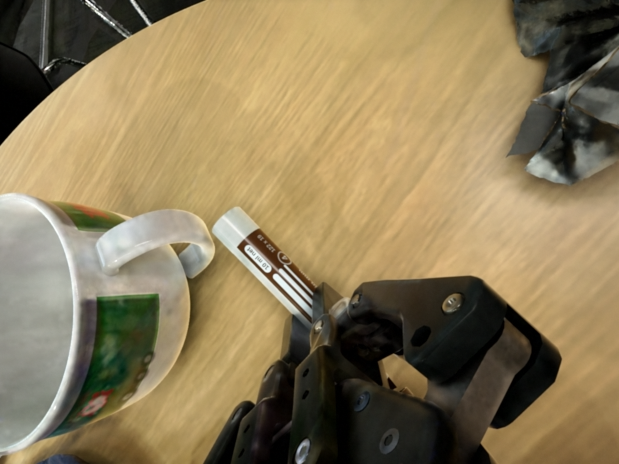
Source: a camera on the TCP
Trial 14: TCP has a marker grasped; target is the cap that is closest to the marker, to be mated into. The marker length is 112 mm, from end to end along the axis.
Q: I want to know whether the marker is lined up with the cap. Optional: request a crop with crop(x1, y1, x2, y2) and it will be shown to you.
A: crop(350, 340, 450, 440)
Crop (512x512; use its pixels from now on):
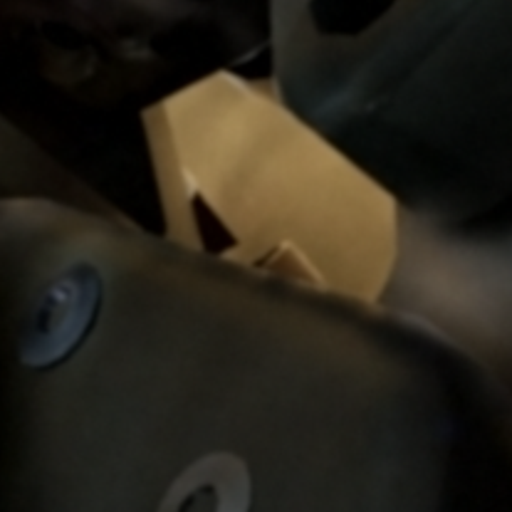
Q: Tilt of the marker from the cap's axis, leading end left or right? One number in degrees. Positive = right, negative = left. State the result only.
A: 9
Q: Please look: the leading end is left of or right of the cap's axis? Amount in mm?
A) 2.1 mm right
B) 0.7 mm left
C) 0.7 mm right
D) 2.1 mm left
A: A
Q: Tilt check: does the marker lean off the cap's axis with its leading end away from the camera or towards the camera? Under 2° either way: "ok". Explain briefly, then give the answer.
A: If it were straight, the marker would be seen about 87° from end-on
It's seen about 74° from end-on
Its back end leans 87 - 74 = 13° towards the camera, so its leading end points away from the camera
=> Away
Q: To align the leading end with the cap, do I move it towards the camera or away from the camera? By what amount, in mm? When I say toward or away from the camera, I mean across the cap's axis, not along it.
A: Can't tell exactly from this view: somewhere between 7.0 mm towards and 7.0 mm away. A closer look or another angle would help.
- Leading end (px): (226, 260)
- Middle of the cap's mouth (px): (220, 292)
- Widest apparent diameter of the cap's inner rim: 157 px
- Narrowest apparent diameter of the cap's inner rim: 11 px
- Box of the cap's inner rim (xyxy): [157, 245, 283, 340]
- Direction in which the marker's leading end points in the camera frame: [0.70, 0.70, -0.12]
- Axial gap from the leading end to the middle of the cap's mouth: 1.8 mm
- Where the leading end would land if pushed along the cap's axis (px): (239, 278)
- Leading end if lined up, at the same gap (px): (207, 274)
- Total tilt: 16°
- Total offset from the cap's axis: 2.1 mm
